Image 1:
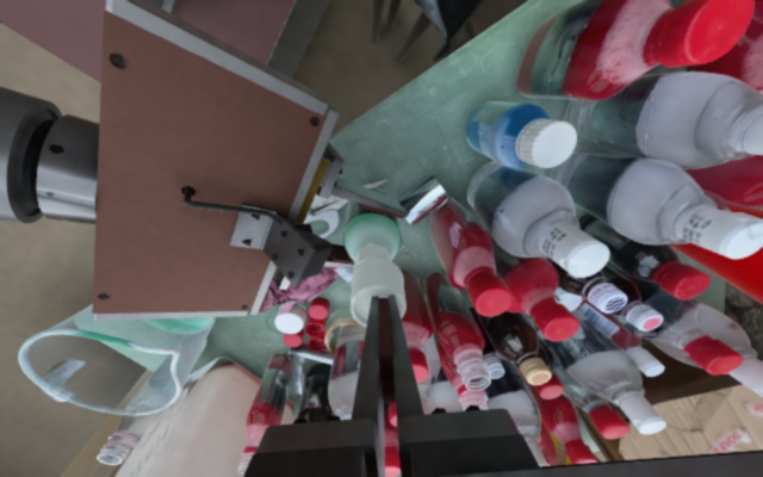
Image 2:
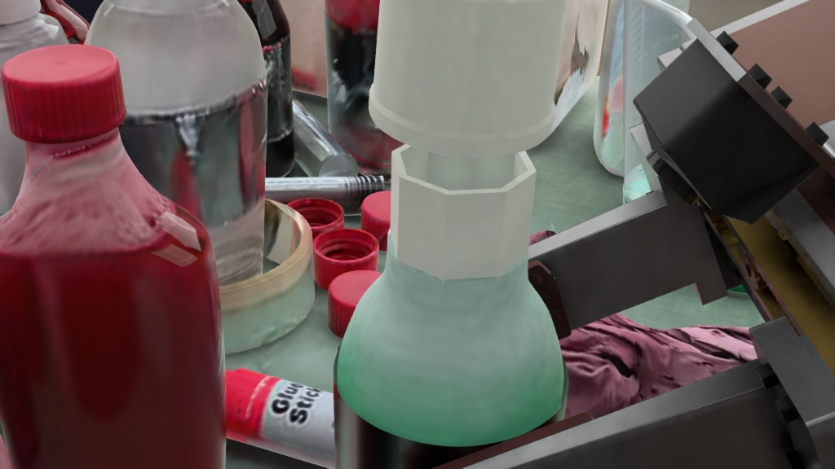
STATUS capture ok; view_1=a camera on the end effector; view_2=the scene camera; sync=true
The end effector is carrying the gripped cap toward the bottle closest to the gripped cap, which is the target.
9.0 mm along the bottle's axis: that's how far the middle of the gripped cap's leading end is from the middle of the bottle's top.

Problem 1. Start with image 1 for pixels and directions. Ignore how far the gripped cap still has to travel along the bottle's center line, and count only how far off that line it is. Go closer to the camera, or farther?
Farther.
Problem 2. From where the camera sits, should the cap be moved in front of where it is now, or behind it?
behind
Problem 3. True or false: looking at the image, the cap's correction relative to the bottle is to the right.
False
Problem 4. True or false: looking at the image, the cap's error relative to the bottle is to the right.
True
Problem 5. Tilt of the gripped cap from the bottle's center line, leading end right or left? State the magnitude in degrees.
1° right
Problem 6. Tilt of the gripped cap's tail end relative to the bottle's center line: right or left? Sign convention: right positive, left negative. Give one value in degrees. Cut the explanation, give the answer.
-1
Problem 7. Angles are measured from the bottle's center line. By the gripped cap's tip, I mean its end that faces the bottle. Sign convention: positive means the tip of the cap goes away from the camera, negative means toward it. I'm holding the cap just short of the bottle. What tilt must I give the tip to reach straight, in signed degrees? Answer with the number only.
-3
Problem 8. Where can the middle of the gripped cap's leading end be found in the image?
[377, 279]
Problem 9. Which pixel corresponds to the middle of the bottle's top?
[373, 273]
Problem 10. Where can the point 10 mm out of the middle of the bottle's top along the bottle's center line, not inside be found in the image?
[374, 283]
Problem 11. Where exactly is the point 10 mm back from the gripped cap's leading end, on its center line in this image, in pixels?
[378, 289]
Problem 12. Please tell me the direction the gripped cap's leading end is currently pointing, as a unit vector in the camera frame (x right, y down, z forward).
[-0.03, -0.43, 0.90]
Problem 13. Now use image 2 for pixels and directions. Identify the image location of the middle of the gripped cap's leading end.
[460, 119]
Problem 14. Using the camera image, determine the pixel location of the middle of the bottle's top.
[463, 161]
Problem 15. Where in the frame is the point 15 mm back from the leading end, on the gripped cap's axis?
[469, 35]
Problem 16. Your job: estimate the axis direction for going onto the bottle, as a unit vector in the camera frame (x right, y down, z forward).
[-0.03, 0.86, 0.51]
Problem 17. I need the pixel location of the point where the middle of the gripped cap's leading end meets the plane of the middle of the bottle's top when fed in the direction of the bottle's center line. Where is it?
[457, 167]
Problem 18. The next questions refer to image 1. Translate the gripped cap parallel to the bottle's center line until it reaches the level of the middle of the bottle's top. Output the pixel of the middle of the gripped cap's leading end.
[377, 271]
